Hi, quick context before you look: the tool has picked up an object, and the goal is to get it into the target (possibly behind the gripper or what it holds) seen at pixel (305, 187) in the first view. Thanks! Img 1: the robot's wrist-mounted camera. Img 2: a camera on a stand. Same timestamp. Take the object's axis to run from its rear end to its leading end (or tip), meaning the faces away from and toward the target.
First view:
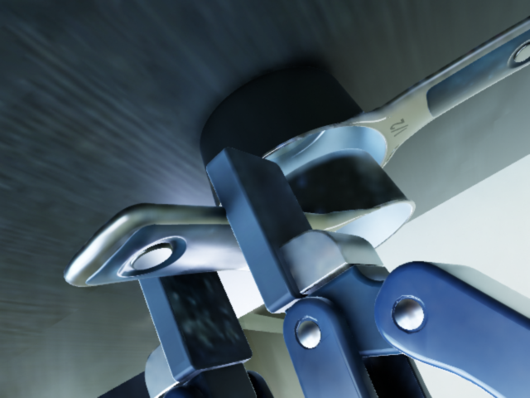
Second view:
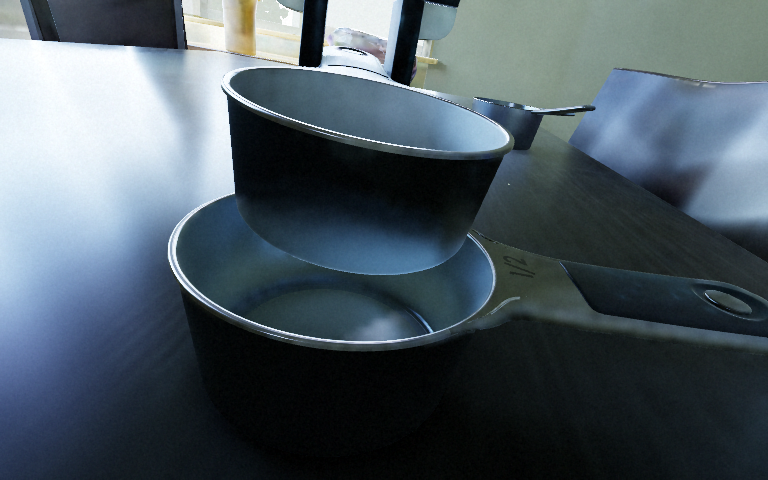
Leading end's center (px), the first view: (307, 192)
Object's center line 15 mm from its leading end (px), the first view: (328, 225)
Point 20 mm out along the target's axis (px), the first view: (328, 230)
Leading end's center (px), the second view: (354, 210)
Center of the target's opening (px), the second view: (344, 237)
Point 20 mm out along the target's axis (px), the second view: (355, 153)
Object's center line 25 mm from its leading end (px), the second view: (374, 105)
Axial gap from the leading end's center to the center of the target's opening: 4.8 mm
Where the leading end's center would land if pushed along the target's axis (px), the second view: (352, 228)
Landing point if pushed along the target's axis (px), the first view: (302, 182)
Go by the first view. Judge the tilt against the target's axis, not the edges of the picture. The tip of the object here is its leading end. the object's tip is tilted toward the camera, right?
yes
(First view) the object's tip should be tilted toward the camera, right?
no
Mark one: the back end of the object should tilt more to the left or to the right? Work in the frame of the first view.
left
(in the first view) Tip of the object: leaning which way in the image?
Left
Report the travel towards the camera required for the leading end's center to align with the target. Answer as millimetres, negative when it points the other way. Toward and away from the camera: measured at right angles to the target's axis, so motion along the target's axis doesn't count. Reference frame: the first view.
-5.4
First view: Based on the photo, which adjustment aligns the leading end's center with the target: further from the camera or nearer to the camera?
Further
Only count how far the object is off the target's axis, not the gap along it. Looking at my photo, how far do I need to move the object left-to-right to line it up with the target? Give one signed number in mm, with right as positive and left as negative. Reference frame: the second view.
-1.5 mm
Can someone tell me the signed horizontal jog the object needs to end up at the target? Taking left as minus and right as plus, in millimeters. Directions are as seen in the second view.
-1.5 mm
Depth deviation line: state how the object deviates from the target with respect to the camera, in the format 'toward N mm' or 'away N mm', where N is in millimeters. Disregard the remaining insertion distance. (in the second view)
away 5.1 mm
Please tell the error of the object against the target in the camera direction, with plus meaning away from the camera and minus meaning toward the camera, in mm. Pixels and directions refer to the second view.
+5.1 mm
